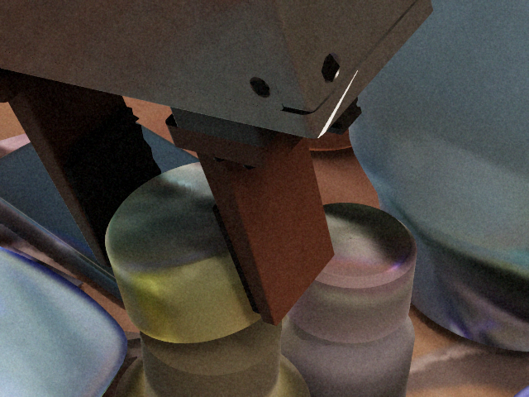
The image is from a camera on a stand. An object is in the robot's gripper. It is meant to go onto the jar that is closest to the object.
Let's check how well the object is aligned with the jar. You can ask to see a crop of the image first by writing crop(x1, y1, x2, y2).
crop(140, 160, 370, 390)
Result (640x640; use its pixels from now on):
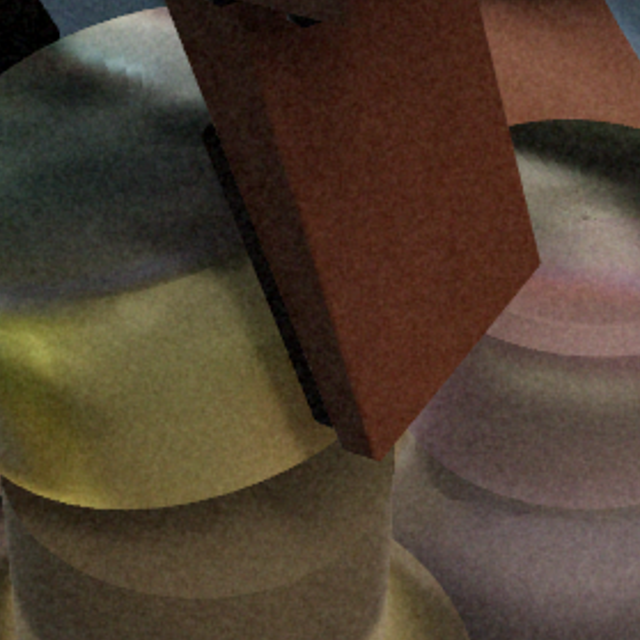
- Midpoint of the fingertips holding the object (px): (199, 268)

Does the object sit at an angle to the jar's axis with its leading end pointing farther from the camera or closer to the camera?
Closer

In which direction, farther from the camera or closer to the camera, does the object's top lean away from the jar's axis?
Farther
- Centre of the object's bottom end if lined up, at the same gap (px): (197, 390)
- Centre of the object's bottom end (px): (196, 329)
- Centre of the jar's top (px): (198, 450)

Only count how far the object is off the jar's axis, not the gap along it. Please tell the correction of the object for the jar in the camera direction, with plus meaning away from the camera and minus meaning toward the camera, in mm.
-8 mm

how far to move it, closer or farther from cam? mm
closer, 8 mm
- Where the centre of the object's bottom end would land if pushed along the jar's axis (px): (197, 390)
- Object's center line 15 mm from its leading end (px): (157, 209)
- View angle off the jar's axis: 46°
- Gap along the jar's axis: 8 mm

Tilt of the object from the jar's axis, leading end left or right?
Right

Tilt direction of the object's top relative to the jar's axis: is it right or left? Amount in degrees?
14° left
